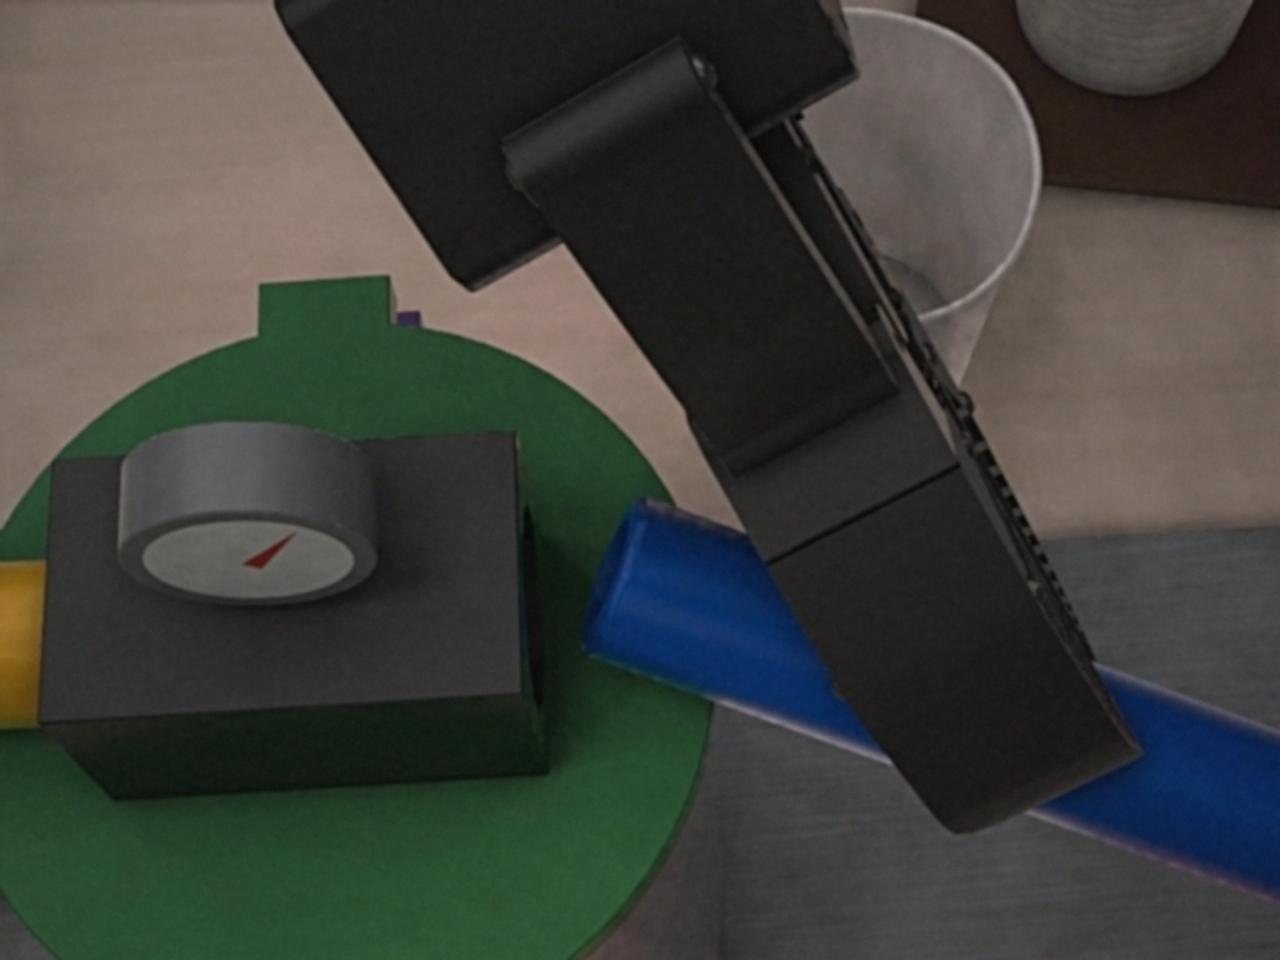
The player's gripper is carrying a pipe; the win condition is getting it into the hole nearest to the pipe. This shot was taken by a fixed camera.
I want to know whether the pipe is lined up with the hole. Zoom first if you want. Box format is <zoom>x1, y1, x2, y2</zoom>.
<zoom>290, 250, 840, 800</zoom>
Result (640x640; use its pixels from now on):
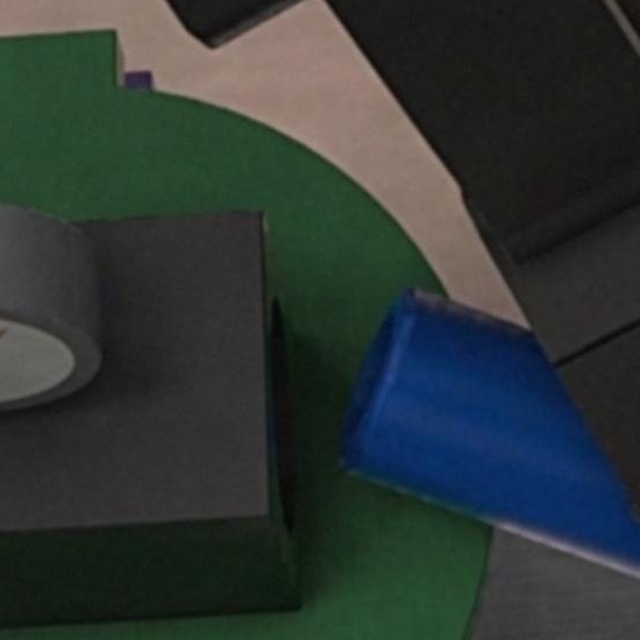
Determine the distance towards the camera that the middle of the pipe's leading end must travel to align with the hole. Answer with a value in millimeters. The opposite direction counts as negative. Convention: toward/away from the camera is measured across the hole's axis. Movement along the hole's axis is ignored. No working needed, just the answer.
-1
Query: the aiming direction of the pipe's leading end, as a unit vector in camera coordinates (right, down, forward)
[-0.93, -0.35, -0.13]
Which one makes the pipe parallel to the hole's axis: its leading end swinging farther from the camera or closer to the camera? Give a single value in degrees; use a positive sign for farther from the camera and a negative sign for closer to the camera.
12
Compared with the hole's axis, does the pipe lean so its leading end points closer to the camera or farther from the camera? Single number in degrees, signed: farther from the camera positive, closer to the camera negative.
-12
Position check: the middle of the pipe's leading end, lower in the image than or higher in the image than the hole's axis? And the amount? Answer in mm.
higher, 4 mm
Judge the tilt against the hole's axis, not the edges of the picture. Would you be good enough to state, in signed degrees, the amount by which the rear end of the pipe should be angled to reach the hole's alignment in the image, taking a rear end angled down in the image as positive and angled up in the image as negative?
-23°
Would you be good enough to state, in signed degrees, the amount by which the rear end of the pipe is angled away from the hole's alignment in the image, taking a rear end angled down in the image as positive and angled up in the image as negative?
+23°
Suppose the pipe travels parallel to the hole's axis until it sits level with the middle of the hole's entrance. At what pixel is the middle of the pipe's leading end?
[278, 381]
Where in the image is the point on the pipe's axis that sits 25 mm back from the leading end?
[562, 445]
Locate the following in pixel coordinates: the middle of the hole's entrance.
[282, 416]
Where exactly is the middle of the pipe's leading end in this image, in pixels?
[370, 375]
